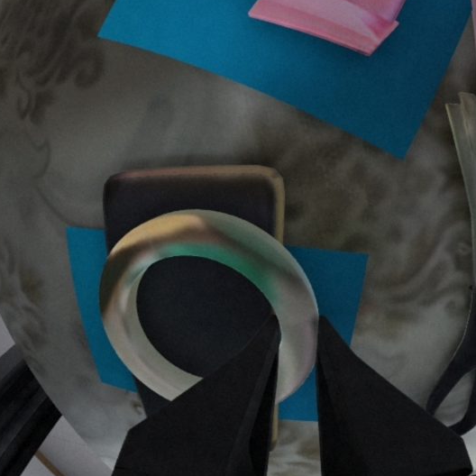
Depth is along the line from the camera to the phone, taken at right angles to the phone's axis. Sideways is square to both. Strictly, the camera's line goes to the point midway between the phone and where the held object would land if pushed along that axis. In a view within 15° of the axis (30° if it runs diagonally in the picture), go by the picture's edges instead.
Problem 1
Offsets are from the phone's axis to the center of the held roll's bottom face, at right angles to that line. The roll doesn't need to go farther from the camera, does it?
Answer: Yes, it does.
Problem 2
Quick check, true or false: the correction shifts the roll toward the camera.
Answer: False
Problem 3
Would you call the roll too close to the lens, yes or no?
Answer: Yes
